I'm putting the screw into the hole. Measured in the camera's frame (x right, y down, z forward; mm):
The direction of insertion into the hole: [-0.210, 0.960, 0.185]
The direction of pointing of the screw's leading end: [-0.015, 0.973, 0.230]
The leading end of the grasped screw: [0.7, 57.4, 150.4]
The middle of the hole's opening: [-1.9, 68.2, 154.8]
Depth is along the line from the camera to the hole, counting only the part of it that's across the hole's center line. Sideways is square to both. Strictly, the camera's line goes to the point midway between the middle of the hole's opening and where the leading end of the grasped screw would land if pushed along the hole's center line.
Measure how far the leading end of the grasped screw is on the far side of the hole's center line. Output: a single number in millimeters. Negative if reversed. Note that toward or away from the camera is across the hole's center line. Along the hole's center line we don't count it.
-2.3
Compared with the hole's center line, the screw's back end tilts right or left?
Left
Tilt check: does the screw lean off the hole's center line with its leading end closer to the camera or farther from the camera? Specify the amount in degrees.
Farther, 4 deg
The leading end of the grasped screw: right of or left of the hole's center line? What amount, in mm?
Right, 0.5 mm
